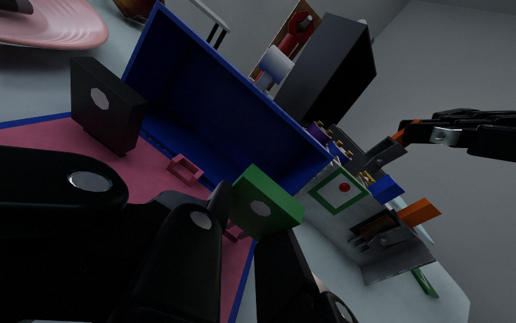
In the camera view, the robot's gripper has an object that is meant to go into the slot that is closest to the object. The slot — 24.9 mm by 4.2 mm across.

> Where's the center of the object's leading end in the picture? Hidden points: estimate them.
(225, 227)

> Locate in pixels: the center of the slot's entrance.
(222, 230)

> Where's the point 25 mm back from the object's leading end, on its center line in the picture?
(243, 215)

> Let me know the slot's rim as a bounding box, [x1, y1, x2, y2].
[205, 217, 238, 243]

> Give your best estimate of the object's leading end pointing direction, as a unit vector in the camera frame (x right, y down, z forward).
[-0.51, 0.52, 0.69]

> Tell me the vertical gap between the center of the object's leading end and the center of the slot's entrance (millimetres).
3

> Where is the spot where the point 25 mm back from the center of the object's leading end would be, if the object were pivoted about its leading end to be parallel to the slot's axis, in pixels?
(248, 206)

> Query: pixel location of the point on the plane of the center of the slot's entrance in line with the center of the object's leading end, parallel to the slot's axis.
(222, 230)

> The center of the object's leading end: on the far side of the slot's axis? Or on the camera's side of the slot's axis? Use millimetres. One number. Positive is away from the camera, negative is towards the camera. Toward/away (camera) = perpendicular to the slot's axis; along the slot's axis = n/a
1

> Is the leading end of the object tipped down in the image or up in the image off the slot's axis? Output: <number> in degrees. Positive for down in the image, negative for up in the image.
-4

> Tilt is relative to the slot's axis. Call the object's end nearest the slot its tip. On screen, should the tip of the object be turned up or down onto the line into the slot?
down

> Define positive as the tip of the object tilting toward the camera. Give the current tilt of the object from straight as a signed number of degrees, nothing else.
-15

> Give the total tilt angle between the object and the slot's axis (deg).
16
